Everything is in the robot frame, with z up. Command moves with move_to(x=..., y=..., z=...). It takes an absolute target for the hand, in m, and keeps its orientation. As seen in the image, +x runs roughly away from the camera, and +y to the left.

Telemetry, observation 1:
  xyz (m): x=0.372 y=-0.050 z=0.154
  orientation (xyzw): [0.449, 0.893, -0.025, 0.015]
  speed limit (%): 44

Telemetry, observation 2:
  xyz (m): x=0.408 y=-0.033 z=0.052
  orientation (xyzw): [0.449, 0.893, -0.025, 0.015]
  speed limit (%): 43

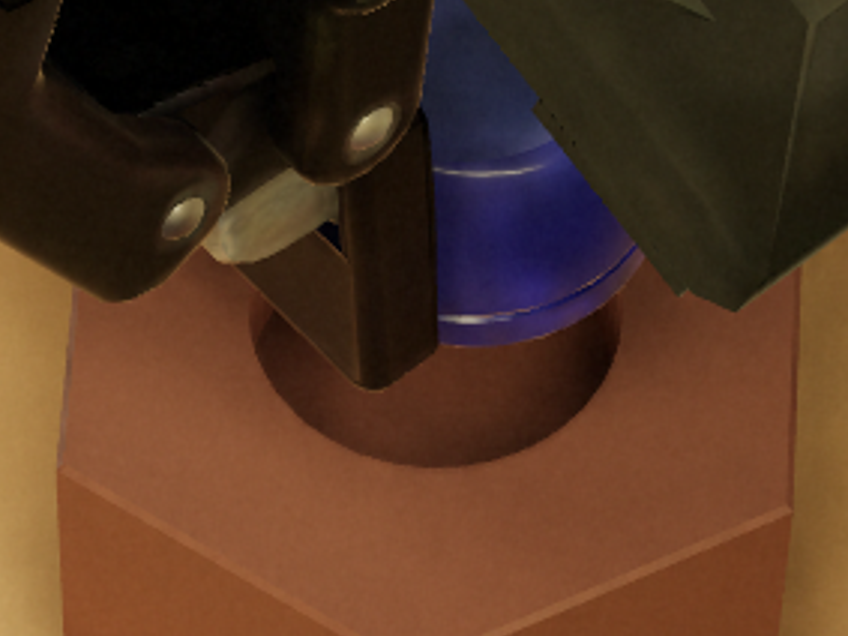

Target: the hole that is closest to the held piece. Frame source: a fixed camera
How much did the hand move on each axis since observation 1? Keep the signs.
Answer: x=0.036 y=0.017 z=-0.102
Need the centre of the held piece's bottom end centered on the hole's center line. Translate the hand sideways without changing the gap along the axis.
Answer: move_to(x=0.413, y=-0.030, z=0.052)
